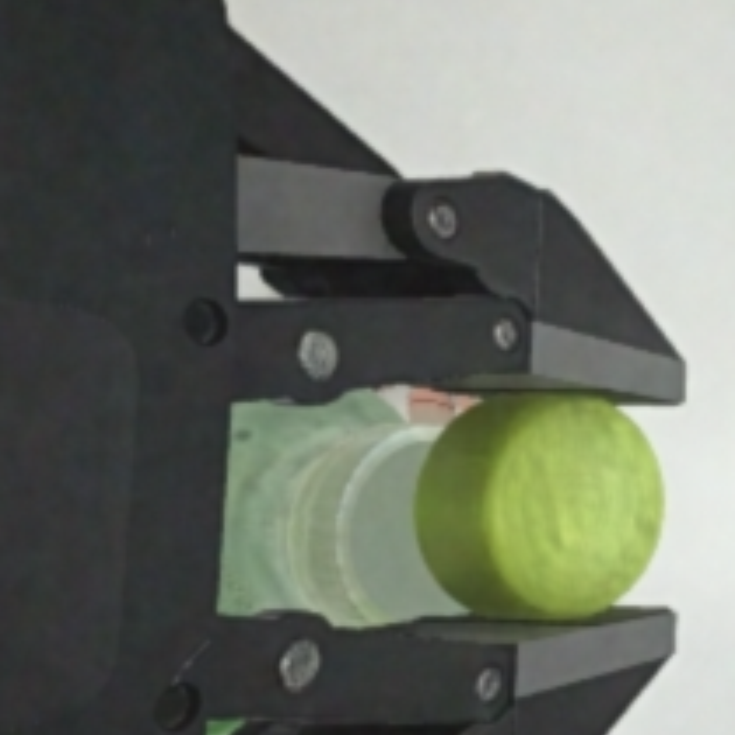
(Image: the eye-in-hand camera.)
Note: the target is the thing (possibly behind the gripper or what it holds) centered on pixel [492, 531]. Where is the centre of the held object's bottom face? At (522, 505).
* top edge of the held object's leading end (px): (525, 392)
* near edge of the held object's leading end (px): (411, 506)
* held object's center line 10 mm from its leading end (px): (576, 505)
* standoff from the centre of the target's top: 6 mm
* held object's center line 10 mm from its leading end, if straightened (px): (586, 504)
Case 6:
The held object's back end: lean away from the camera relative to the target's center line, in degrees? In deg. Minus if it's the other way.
-10.1
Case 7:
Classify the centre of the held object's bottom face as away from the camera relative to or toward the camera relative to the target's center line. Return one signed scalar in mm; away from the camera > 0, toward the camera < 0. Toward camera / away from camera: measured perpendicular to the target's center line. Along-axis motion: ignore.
-2
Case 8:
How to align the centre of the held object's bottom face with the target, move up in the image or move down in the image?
down
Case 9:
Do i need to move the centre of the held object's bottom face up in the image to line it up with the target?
no
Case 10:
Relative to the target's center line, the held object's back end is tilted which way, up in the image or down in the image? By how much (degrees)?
down, 1.0 degrees
